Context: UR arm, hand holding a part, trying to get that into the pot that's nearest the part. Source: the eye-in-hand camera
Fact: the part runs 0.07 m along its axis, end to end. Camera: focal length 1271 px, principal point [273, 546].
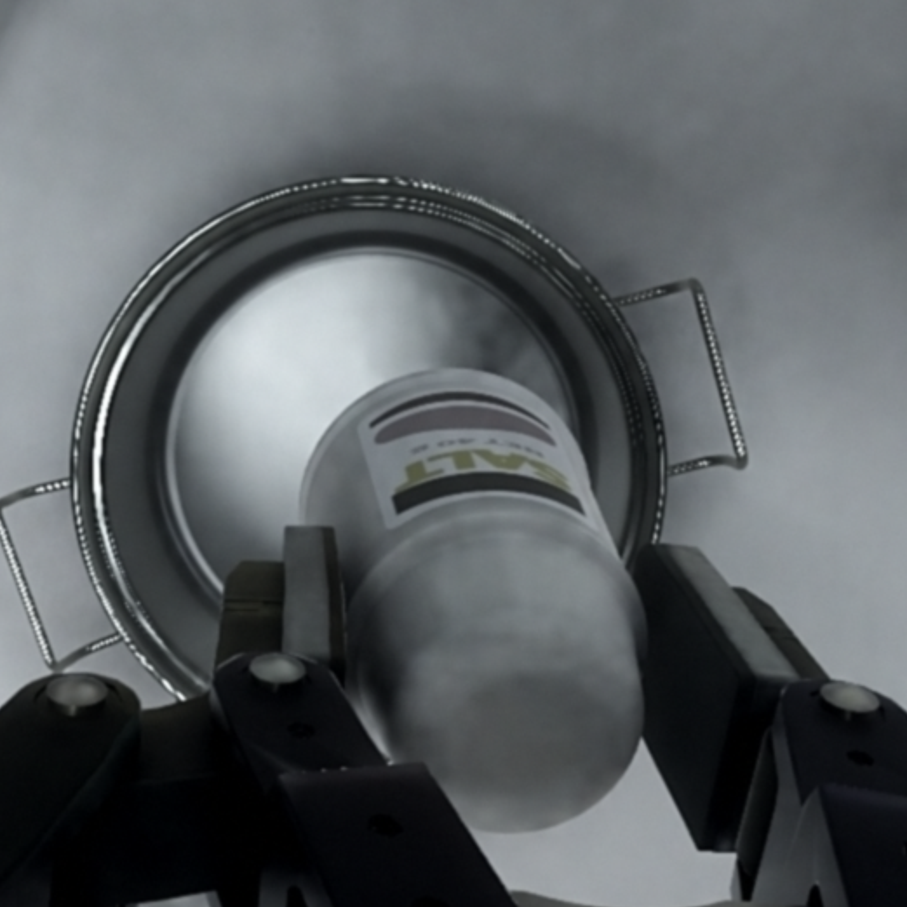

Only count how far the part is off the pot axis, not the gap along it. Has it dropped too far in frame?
Yes
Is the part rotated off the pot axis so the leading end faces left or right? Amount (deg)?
Left, 6°
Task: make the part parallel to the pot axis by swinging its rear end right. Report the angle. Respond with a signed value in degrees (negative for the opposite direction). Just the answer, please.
-6
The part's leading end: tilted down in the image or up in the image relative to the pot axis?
Up
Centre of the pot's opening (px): [361, 483]
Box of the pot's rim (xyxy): [78, 185, 655, 757]
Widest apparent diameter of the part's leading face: 290 px
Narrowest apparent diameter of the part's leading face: 264 px
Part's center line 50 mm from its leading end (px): [491, 656]
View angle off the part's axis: 23°
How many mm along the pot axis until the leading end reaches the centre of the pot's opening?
Unclear from nearly end-on: about 5 to 27 mm. A look from the side would help.
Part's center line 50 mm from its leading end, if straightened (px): [453, 564]
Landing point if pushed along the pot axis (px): [441, 500]
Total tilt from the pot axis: 15°
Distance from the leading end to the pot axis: 13.5 mm
